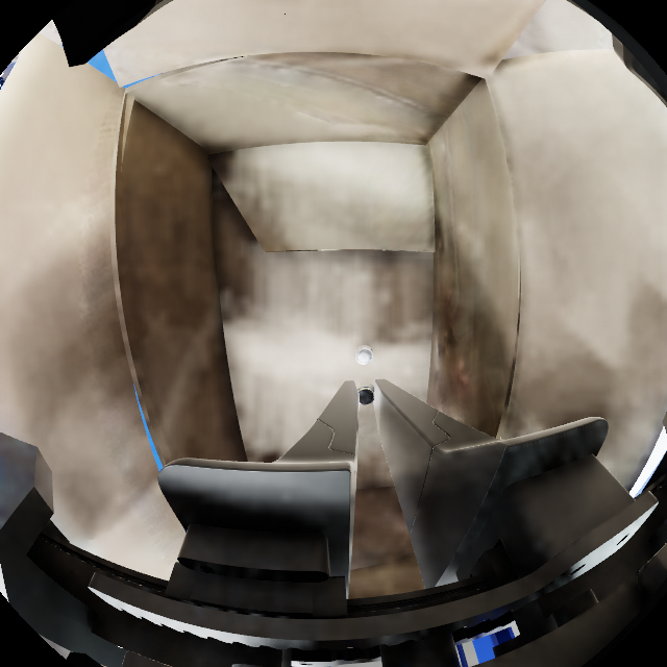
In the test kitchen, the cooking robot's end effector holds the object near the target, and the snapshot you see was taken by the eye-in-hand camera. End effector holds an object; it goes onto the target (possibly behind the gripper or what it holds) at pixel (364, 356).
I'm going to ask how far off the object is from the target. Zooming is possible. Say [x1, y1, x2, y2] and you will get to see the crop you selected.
[300, 330, 410, 440]
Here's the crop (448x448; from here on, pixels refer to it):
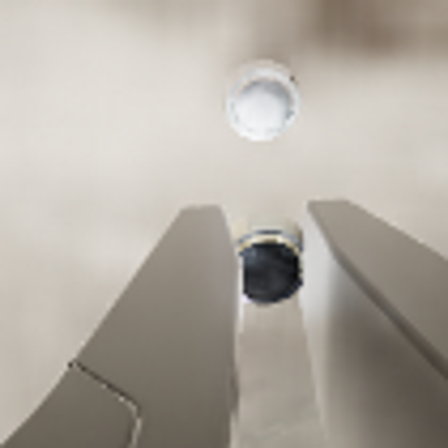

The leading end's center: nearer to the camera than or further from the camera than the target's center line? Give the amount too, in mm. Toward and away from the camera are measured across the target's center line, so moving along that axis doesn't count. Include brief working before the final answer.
Leading end at (261, 251), target at (264, 106)
Gap along the axis ≈ 24.6 mm
Pushed straight on, it lands at (238, 154)
Its miss has a component of 39.1 px further from the camera
Scale that way ≈ 8.33 px/mm
Offset = 39.1 / 8.33 = 4.7 mm
Answer: 4.7 mm further
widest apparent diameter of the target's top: 77 px
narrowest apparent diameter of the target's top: 72 px
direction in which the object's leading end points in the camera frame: [-0.03, -0.33, 0.94]
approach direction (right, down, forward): [-0.01, -0.26, 0.97]
